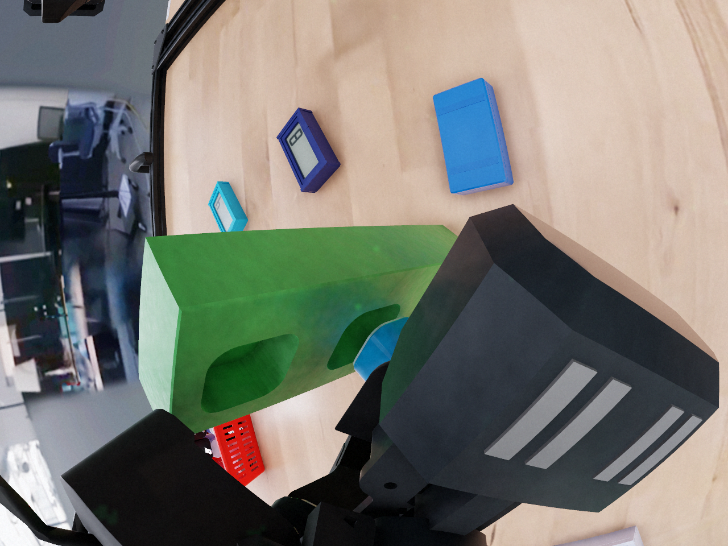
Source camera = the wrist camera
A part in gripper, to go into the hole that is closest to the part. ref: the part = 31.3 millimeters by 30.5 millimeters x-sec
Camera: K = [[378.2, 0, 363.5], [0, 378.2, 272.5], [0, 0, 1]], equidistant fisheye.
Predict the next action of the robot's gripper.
Roll the part 2.4° counterclockwise, as seen from its rear end. Shift the part 3.8 mm left and 11.6 mm closer to the camera. Then guide it straight in.
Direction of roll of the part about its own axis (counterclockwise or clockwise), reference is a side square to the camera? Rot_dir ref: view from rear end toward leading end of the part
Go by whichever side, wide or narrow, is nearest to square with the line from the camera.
Counterclockwise
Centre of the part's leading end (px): (378, 340)
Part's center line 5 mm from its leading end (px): (386, 347)
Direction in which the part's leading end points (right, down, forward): [-0.66, -0.60, 0.46]
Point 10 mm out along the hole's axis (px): (379, 352)
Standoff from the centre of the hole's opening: 1.3 mm
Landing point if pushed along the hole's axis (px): (377, 338)
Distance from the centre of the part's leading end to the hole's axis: 12.2 mm
